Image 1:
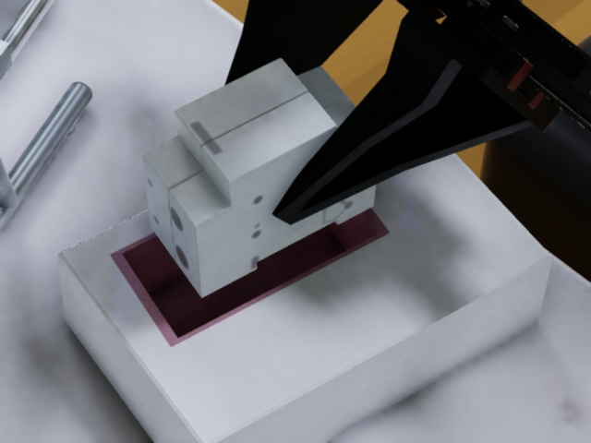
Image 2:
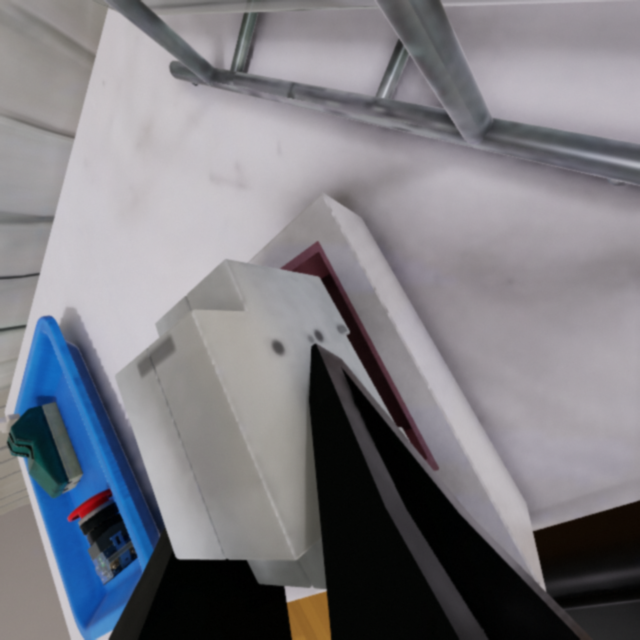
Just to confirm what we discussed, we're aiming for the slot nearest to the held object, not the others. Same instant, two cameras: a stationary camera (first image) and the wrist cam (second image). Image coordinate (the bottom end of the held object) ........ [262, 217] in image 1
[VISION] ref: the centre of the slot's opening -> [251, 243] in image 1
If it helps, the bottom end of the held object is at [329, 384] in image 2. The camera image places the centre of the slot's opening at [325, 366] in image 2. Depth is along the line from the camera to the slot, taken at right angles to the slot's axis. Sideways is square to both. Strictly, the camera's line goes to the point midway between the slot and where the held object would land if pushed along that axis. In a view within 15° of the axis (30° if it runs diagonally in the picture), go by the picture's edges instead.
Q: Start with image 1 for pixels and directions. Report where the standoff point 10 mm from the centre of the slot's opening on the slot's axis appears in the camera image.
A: [251, 224]
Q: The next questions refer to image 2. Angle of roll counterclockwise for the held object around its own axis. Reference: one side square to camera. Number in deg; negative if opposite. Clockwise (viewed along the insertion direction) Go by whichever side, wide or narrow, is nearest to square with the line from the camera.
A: -5
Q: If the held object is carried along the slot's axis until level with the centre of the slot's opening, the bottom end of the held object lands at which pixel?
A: [338, 378]
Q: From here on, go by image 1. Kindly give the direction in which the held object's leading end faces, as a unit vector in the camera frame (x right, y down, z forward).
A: [-0.05, 0.63, 0.77]
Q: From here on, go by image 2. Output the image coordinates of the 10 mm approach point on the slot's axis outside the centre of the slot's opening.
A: [310, 372]
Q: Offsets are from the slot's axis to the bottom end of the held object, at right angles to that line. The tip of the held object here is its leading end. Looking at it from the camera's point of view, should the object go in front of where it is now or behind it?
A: behind
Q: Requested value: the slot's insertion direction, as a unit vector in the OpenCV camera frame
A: [0.51, -0.08, 0.86]
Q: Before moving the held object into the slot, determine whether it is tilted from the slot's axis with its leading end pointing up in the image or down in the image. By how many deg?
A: up, 1 degree
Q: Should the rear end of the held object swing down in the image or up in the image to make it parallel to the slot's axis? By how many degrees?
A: up, 1 degree
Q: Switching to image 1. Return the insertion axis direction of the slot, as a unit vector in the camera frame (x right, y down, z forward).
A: [-0.03, 0.62, 0.78]
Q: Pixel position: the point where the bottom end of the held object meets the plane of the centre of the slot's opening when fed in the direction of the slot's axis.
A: [262, 230]
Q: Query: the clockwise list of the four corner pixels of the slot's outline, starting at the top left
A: [115, 256], [318, 156], [383, 230], [178, 338]
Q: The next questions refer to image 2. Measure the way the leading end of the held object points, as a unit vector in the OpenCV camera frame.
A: [0.50, -0.10, 0.86]
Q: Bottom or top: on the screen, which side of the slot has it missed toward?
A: bottom
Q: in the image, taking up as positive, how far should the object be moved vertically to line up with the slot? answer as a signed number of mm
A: +6.1 mm
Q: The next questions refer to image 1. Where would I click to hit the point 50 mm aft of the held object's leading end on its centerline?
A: [269, 112]
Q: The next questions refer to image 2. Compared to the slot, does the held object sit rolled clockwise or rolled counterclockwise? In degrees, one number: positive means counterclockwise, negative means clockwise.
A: 1
